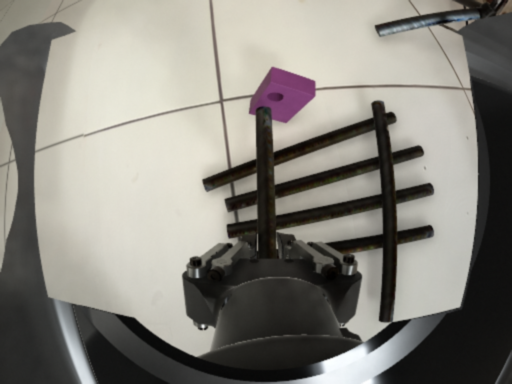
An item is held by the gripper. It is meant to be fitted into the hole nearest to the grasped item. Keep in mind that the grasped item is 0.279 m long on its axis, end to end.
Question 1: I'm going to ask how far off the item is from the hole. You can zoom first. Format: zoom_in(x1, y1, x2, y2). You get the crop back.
zoom_in(230, 70, 330, 170)
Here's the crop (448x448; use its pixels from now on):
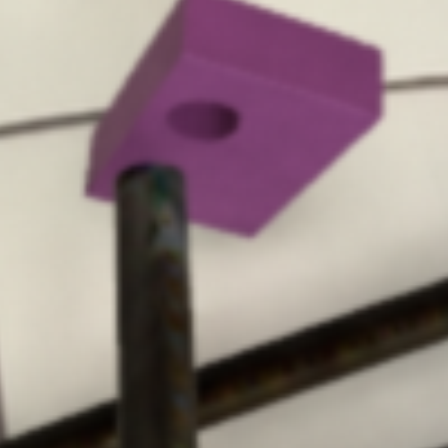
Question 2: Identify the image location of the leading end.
(151, 183)
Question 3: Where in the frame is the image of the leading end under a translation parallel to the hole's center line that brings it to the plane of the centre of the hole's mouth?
(157, 126)
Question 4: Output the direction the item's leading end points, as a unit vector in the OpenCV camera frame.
[-0.01, -0.96, 0.28]
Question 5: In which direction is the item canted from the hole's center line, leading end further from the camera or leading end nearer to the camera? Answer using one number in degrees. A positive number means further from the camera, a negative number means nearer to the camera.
5
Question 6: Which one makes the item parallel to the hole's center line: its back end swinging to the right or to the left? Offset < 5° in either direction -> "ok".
Left
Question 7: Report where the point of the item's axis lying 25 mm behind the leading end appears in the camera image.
(154, 269)
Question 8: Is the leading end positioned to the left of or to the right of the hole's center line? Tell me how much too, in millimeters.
11.8 mm left
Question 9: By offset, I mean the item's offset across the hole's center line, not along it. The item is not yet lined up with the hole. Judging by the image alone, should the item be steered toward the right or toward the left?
Toward the right
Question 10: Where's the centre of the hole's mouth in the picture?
(204, 121)
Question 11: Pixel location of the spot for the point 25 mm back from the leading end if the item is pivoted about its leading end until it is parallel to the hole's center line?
(142, 272)
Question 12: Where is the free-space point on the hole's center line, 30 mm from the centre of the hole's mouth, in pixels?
(195, 224)
